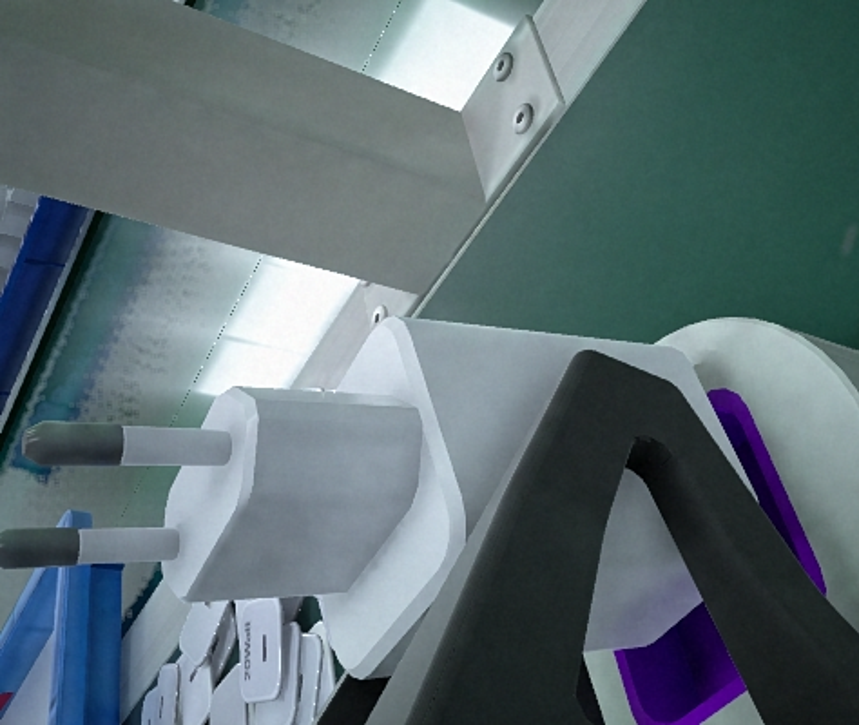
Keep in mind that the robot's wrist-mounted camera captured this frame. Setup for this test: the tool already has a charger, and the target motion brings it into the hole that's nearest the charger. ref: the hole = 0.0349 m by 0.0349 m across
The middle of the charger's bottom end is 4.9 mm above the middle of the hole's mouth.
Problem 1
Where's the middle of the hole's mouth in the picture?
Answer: (688, 563)
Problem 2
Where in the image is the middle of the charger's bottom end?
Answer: (656, 496)
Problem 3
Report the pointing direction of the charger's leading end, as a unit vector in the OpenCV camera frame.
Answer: [0.80, 0.07, 0.60]
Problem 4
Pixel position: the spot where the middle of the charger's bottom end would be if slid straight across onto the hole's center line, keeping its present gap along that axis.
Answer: (661, 559)
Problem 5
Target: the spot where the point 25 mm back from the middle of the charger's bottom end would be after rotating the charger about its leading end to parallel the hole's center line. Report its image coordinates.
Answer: (506, 471)
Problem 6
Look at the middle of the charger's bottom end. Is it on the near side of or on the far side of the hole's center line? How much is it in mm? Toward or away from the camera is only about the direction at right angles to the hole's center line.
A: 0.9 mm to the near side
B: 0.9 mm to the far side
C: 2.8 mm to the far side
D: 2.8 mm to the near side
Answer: C
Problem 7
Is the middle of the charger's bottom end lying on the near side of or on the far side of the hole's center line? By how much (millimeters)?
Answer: 2.8 mm to the far side
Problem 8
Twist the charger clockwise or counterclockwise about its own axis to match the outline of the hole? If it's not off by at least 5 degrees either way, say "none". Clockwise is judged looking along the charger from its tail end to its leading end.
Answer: none
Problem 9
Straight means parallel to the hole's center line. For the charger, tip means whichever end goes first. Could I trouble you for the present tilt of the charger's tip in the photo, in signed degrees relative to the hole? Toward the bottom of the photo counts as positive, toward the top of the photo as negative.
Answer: -7°
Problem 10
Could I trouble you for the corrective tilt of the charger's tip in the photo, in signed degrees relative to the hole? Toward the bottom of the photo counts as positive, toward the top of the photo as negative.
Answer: +7°
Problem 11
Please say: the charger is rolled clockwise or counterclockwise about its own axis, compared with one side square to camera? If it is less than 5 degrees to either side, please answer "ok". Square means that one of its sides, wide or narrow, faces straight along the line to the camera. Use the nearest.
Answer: Counterclockwise
